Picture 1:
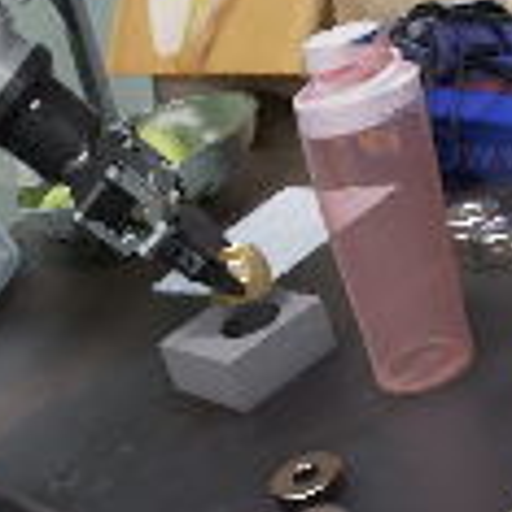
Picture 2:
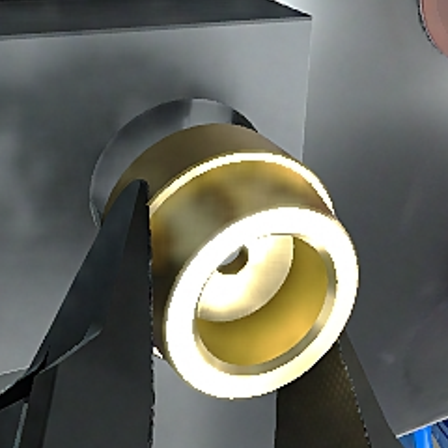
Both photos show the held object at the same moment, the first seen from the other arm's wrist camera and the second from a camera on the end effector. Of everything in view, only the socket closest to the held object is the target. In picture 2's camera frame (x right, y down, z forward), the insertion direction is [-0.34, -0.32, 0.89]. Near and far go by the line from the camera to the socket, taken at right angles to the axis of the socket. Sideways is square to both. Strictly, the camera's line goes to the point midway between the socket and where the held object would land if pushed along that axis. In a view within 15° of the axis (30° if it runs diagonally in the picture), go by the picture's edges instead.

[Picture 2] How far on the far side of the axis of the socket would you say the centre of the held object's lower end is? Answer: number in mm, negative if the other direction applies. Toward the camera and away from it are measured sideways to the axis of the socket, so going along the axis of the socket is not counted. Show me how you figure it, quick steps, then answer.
Picture 2: leading end at [204, 222], socket at [183, 185]
Picture 1: leading end at [242, 292], socket at [250, 320]
Let g be the gap along the axis, d the offset away from picture 2's camera, and s the offset to the right in picture 2
s ≈ -0.3 mm
In picture 2 it looks 8.0 mm out along the axis: 0.55 g + 0.84 d = 8.0
In picture 1 it looks 18.6 mm out along the axis: 0.92 g - 0.33 d - 0.22 s = 18.6
Solving: g = 19.1 mm, d = -3.0 mm
Final answer: -3.0
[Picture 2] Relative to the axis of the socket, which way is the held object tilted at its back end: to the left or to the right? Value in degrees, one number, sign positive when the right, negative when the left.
4
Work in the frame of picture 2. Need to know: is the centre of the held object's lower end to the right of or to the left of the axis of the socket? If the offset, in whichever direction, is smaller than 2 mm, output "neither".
neither
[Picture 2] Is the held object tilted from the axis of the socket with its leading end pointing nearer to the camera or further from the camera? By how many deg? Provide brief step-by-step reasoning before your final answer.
If it were straight, the held object would be seen about 37° from end-on
It's seen about 35° from end-on
Its back end leans 37 - 35 = 2° nearer to the camera, so its leading end points further from the camera
Final answer: further, 2°
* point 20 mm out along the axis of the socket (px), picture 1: [241, 293]
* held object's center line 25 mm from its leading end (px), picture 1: [234, 256]
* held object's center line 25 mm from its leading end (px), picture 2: [262, 298]
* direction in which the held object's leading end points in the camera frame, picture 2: [-0.37, -0.25, 0.89]
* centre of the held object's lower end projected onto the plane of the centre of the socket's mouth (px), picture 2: [176, 177]
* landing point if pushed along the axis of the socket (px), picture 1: [251, 318]
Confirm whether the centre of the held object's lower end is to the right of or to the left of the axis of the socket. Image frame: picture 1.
right
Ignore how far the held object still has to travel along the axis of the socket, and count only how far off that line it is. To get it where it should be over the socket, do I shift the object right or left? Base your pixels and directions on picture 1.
left
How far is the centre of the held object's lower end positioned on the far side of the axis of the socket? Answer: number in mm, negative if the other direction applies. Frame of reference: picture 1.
2.7
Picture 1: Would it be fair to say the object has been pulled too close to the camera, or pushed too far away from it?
pushed
